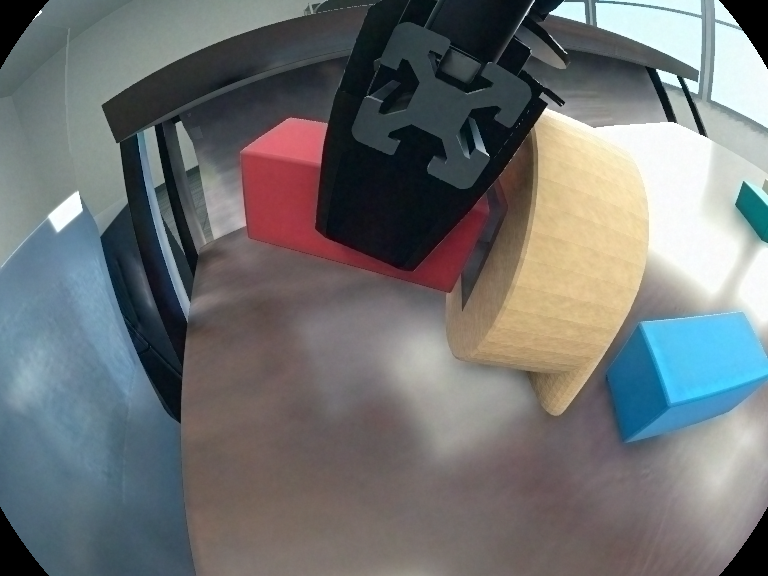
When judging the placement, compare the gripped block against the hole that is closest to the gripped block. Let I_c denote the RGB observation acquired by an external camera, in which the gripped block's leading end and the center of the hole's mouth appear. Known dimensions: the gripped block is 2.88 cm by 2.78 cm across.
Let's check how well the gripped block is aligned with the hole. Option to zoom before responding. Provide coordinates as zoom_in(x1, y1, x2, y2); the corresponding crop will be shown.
zoom_in(220, 20, 560, 360)
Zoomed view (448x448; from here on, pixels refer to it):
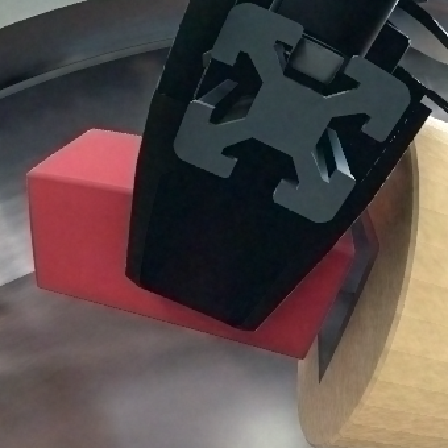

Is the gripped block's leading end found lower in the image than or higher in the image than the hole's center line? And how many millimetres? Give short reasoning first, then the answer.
Leading end at (328, 272), hole at (339, 272)
Gap along the axis ≈ 2.9 mm
Pushed straight in, it lands at (340, 275)
Its miss has a component of 2.5 px down in the image
Scale that way ≈ 4.59 px/mm
Offset = 2.5 / 4.59 = 0.5 mm
=> 0.5 mm lower

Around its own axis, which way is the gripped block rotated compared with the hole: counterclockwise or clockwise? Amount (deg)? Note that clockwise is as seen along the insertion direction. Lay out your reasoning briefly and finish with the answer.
Across its leading end, its midline runs from (306, 318) to (352, 217)
Matched to the hole, that would run from (306, 319) to (352, 217)
So it's rolled about 1° clockwise
=> 1° clockwise

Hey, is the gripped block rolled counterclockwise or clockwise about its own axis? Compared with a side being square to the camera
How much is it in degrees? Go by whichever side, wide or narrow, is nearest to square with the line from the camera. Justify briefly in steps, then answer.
Across its leading end, its midline runs from (306, 318) to (352, 217)
Square to the camera, that would run from (308, 333) to (345, 210)
So it's rolled about 31° clockwise
=> 31° clockwise

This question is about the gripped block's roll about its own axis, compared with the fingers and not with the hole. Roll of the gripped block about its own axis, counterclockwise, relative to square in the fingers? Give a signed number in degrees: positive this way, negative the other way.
0

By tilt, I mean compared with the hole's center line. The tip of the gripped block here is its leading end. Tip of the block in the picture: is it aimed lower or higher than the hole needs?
lower

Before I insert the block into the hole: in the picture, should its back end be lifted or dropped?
Dropped

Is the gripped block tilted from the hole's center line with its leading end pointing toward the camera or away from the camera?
away

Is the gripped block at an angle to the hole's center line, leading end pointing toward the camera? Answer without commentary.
no

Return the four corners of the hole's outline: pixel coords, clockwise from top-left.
(350, 186), (371, 251), (322, 367), (318, 285)

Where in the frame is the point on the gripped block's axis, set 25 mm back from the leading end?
(214, 238)

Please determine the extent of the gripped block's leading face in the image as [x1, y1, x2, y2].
[304, 190, 361, 363]

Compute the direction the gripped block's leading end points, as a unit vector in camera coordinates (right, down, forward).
[0.96, 0.27, 0.02]

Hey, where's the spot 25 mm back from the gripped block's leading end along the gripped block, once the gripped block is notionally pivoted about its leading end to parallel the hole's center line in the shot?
(212, 248)
